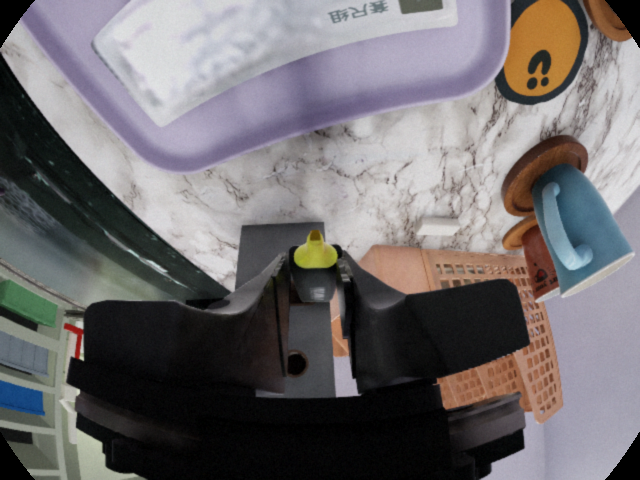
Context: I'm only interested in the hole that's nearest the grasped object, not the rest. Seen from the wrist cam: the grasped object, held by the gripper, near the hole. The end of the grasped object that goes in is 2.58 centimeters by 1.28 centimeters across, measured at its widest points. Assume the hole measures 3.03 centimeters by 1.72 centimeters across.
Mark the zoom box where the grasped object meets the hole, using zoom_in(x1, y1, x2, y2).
zoom_in(240, 200, 380, 340)
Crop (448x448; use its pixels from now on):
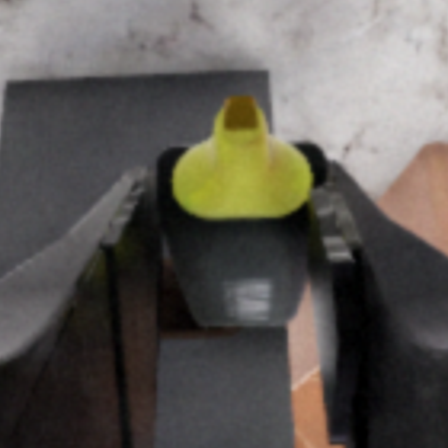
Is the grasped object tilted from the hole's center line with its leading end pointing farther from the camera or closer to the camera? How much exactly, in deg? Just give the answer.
Farther, 3°
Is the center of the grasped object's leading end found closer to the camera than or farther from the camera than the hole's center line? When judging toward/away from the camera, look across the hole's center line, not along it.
Closer
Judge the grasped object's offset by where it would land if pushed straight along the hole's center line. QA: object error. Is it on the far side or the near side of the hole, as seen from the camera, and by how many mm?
Near side, 4.3 mm
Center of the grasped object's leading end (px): [244, 303]
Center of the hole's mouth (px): [168, 298]
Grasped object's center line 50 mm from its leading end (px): [243, 231]
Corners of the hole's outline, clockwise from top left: [107, 267], [229, 263], [231, 329], [106, 333]
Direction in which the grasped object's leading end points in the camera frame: [-0.01, 0.46, 0.89]
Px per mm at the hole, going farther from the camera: 3.8
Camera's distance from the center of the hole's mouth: 20.2 cm
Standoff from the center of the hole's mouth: 0.3 mm
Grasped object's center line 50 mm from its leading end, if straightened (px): [242, 218]
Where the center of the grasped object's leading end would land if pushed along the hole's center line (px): [244, 303]
